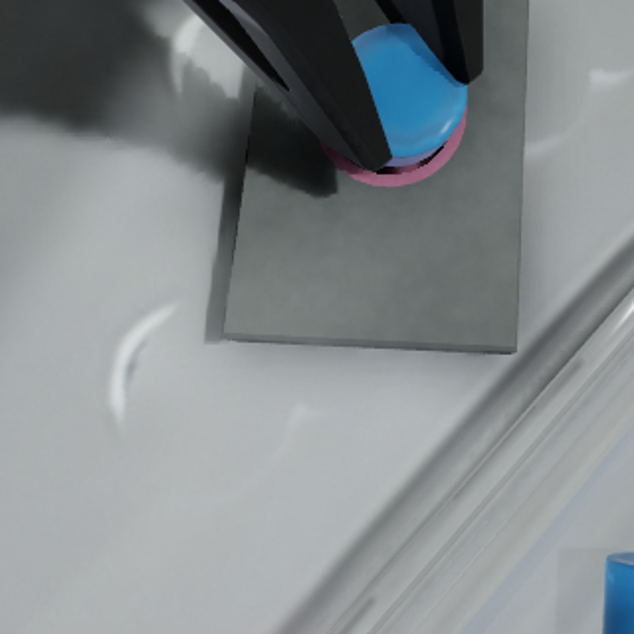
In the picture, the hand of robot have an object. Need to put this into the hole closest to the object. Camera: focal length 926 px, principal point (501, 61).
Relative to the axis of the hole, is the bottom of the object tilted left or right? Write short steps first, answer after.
Bottom at (394, 105)
10 mm back along its center line: (399, 90)
If it were straight, that would be at (392, 85)
The difference has a component of 6.2 px right
At about 7.0 px/mm, that's 6.2 / 7.0 = 0.9 mm
Its top leans asin(0.9 / 10) = 5° that way, so its bottom points left
So: Left
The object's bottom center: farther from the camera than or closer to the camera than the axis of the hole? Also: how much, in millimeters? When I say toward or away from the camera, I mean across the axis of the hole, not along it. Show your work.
Bottom at (394, 105), hole at (390, 111)
Gap along the axis ≈ 2.8 mm
Pushed straight in, it lands at (394, 110)
Its miss has a component of 0.3 px farther from the camera
Scale that way ≈ 6.12 px/mm
Offset = 0.3 / 6.12 = 0.0 mm
So: 0.0 mm
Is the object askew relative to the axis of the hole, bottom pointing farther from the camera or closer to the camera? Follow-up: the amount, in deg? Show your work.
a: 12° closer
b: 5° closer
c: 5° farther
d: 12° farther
Bottom at (394, 105)
10 mm back along its center line: (399, 90)
If it were straight, that would be at (392, 85)
The difference has a component of 5.4 px closer to the camera
At about 6.62 px/mm, that's 5.4 / 6.62 = 0.8 mm
Its top leans asin(0.8 / 10) = 5° that way, so its bottom points farther from the camera
So: c
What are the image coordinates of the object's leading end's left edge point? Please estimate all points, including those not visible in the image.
(330, 111)
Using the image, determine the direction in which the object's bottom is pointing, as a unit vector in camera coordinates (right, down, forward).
[-0.18, 0.26, 0.95]
